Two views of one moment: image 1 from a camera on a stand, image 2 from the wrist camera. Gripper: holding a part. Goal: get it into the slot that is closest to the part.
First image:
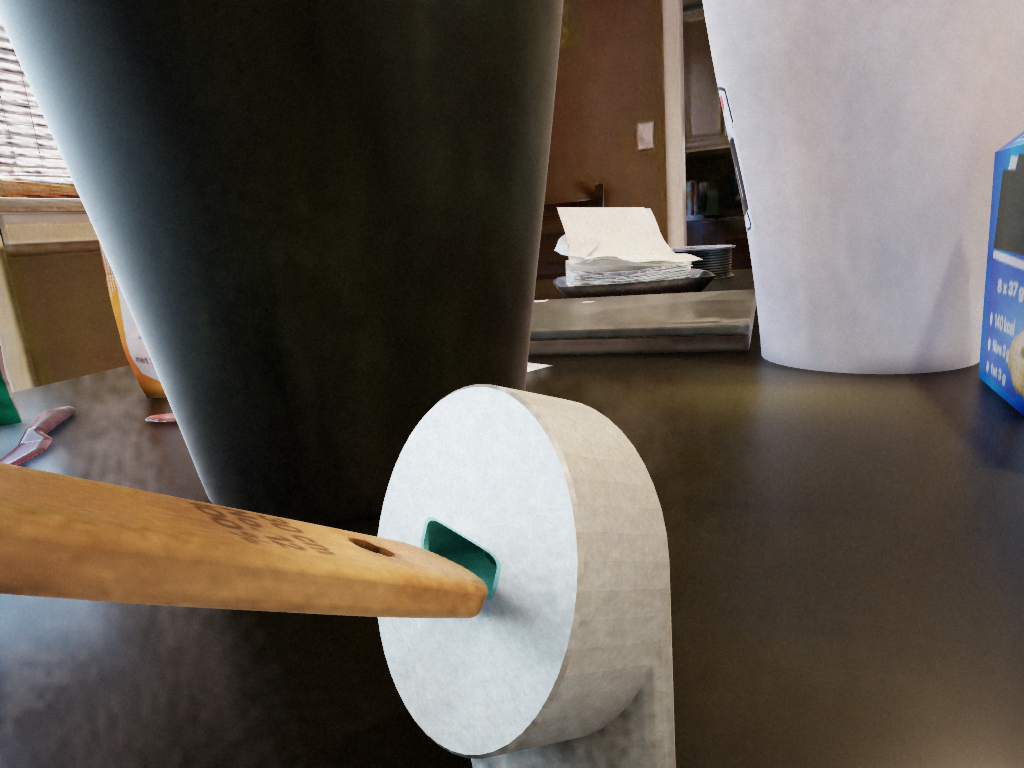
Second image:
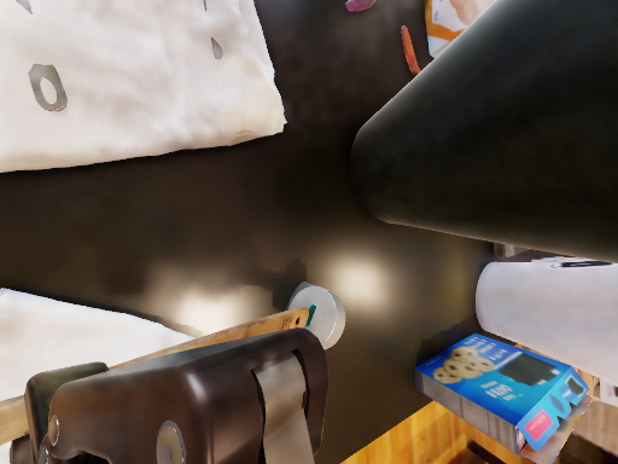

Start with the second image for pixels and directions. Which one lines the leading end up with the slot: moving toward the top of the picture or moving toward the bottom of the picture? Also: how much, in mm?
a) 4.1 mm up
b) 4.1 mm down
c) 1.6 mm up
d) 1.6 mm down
c

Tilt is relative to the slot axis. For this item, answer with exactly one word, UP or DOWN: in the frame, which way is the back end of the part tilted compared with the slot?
DOWN

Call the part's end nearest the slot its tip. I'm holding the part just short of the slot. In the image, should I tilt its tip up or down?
Down

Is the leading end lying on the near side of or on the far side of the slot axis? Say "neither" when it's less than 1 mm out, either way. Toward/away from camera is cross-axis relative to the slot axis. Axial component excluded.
far side

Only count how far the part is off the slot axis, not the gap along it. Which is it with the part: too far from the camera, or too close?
Too far from the camera, 3.6 mm.

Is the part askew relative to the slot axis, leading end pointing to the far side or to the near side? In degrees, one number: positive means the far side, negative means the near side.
10

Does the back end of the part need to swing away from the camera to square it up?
Yes
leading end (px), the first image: (449, 581)
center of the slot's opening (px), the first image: (456, 558)
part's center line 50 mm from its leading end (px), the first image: (171, 540)
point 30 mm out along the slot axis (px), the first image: (285, 557)
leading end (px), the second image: (305, 316)
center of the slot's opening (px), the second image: (309, 315)
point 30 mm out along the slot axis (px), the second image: (291, 310)
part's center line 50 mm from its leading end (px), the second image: (276, 327)
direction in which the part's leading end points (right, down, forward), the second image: [0.48, 0.12, 0.87]
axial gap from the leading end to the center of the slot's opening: 1.9 mm
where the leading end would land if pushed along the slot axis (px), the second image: (306, 316)
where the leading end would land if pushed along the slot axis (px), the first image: (459, 581)

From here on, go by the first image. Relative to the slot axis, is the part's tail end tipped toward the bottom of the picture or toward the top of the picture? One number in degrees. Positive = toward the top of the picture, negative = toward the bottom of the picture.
6
